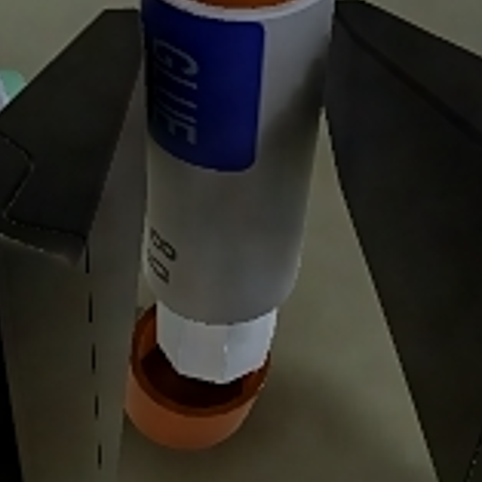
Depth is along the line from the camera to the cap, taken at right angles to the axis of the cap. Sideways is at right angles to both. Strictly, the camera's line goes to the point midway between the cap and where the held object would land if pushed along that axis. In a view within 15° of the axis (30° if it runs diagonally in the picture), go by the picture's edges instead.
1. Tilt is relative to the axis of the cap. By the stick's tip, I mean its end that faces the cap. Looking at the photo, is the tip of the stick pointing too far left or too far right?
It's pointing too far right.
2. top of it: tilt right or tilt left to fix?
right
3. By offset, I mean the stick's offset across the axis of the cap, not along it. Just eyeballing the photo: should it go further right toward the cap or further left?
It should go further left.
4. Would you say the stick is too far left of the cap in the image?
No
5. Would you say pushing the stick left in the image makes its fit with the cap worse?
No
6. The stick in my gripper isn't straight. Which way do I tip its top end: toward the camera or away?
Toward the camera.
